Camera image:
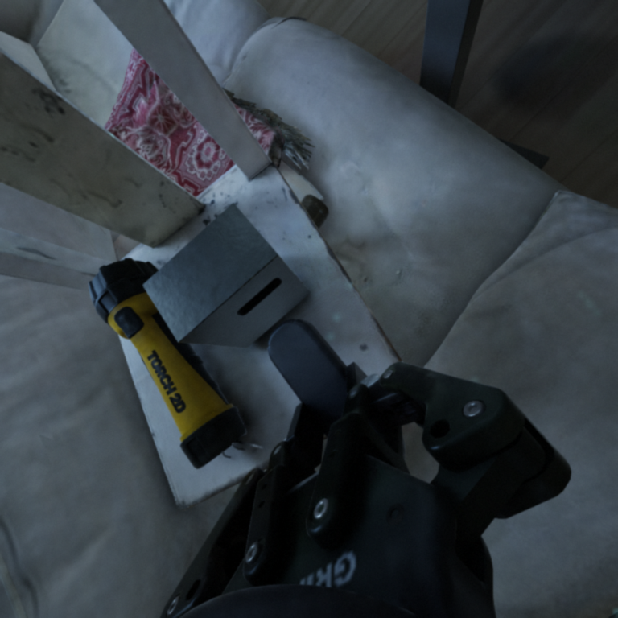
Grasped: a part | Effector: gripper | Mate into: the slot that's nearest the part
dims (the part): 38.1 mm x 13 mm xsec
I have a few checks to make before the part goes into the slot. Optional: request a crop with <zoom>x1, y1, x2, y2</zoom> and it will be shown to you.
<zoom>210, 210, 440, 440</zoom>
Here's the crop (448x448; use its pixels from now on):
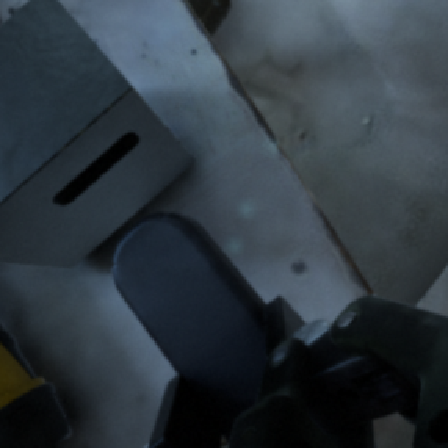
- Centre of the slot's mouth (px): (96, 169)
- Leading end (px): (134, 227)
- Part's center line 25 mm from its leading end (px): (177, 282)
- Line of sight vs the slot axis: 65.4°
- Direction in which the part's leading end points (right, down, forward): [-0.61, -0.74, 0.26]
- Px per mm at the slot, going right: 2.8
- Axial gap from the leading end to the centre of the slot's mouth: 25 mm
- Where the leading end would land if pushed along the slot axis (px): (95, 176)
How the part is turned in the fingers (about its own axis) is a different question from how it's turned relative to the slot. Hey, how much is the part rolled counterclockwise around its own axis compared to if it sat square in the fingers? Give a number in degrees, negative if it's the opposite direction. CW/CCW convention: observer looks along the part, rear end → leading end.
5.3
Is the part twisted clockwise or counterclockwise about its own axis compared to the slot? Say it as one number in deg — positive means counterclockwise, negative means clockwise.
14.4
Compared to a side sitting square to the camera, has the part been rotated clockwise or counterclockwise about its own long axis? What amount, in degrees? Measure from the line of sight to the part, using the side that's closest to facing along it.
25.0° counterclockwise
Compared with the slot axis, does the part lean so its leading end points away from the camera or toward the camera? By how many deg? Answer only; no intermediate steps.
0.9° toward
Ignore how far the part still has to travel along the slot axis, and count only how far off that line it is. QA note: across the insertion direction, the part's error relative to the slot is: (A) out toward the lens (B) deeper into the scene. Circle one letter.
B
